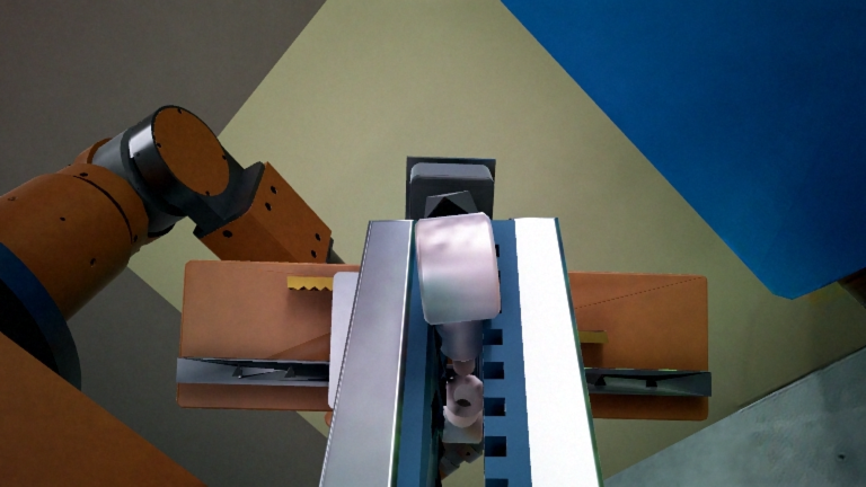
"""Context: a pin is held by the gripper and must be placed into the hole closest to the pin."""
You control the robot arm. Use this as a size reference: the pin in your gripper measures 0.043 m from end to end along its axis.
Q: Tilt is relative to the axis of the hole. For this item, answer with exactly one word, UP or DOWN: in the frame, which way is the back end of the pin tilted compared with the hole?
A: UP
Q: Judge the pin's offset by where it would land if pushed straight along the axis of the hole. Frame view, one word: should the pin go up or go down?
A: down
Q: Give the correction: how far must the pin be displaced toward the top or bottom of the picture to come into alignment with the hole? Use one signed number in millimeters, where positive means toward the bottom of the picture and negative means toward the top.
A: +4.0 mm
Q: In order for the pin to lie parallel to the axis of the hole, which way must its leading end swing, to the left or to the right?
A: Left
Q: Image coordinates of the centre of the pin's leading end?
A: (464, 365)
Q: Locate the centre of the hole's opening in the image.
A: (464, 395)
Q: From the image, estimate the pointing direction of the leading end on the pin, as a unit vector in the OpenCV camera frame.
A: [0.06, 0.41, 0.91]
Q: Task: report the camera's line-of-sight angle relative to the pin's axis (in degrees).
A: 14°
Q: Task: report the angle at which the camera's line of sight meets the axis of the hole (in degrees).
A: 7°
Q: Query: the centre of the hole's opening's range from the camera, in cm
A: 10.6 cm
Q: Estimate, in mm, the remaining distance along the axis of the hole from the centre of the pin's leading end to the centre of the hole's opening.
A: Unclear when looking along the axis: roughly 0 to 8 mm. A look from the side would settle it.
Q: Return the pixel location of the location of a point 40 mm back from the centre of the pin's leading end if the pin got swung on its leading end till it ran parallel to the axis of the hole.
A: (495, 305)
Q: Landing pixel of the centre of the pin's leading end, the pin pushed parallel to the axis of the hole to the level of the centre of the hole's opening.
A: (462, 368)
